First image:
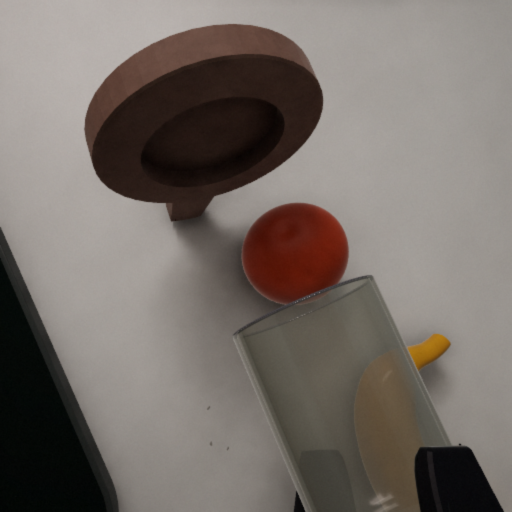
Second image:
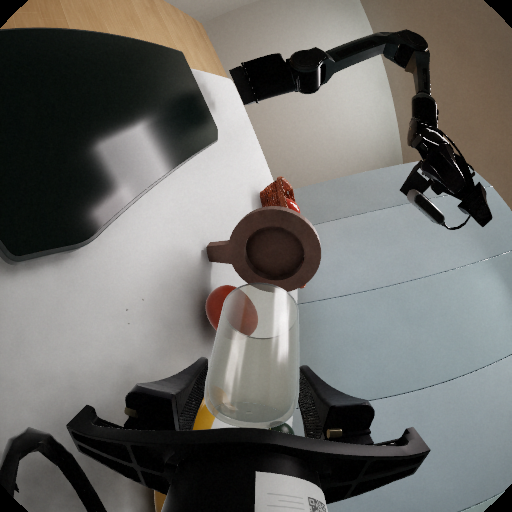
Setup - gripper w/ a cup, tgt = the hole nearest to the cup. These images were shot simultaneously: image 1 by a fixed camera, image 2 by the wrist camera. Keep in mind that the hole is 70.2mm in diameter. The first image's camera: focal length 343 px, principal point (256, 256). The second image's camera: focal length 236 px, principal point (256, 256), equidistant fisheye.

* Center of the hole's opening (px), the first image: (215, 149)
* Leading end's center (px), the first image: (302, 307)
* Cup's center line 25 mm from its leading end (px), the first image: (325, 360)
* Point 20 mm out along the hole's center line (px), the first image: (228, 186)
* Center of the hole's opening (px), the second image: (273, 255)
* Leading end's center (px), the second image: (260, 313)
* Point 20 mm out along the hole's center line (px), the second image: (271, 263)
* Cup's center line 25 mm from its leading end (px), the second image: (258, 333)
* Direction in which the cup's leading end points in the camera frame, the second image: [0.08, -0.47, 0.88]
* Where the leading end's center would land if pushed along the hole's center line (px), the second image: (272, 266)
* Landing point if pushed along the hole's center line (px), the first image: (242, 149)

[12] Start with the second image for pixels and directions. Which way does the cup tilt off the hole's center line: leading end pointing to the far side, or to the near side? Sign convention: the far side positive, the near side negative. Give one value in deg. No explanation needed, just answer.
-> 2

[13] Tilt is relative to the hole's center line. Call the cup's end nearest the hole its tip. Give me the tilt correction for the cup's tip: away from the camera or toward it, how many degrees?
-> Toward the camera, 2°

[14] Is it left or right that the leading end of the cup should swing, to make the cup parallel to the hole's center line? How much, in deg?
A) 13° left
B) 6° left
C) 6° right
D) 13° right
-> C

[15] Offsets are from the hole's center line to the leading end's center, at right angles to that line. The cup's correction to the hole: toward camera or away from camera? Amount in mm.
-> Toward camera, 15.1 mm.

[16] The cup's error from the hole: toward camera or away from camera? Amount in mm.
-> Away from camera, 15.1 mm.
